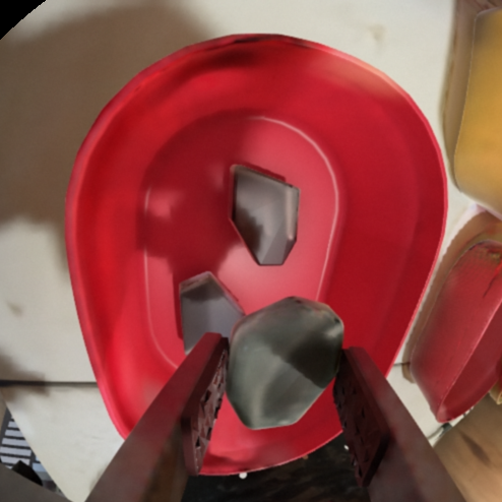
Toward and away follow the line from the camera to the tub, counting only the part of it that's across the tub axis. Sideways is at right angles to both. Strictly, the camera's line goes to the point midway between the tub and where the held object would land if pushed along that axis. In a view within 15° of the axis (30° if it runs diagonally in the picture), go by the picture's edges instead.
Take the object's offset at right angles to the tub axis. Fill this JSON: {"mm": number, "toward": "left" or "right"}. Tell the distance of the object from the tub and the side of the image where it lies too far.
{"mm": 3, "toward": "left"}
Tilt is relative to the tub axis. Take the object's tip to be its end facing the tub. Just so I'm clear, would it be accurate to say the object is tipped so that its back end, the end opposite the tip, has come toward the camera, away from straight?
Yes
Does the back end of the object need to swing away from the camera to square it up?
Yes
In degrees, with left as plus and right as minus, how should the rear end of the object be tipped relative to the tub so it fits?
-4°
